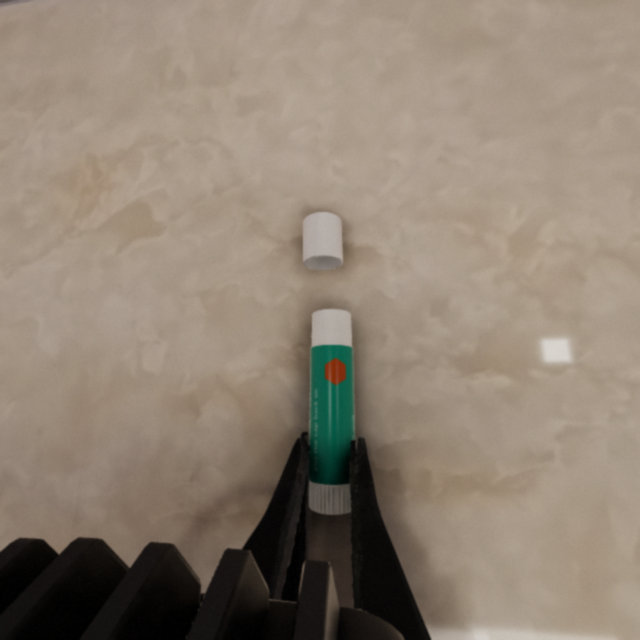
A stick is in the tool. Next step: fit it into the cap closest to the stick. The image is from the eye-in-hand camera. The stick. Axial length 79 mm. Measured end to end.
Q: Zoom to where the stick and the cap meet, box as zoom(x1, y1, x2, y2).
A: zoom(210, 210, 460, 460)
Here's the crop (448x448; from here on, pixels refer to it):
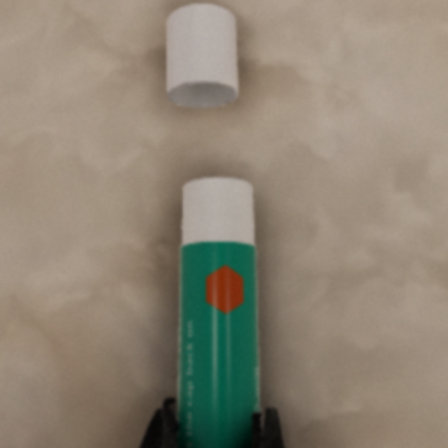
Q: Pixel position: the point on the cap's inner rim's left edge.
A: (168, 96)
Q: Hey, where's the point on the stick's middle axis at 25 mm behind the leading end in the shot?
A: (218, 284)
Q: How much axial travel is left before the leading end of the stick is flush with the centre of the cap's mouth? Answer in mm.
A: 26 mm
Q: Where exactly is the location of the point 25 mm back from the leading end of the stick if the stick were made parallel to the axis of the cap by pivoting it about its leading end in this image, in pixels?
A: (219, 285)
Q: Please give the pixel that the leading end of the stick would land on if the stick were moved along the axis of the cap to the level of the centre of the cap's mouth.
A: (216, 92)
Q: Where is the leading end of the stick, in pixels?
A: (217, 187)
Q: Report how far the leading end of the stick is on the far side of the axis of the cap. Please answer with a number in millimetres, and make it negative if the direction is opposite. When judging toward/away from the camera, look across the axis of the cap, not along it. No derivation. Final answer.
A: -2
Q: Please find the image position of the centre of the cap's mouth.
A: (202, 95)
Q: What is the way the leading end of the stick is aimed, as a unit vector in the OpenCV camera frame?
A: [0.01, -0.96, 0.27]
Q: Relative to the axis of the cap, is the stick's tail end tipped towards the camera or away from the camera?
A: Towards
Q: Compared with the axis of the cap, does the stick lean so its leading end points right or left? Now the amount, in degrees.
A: 1° right
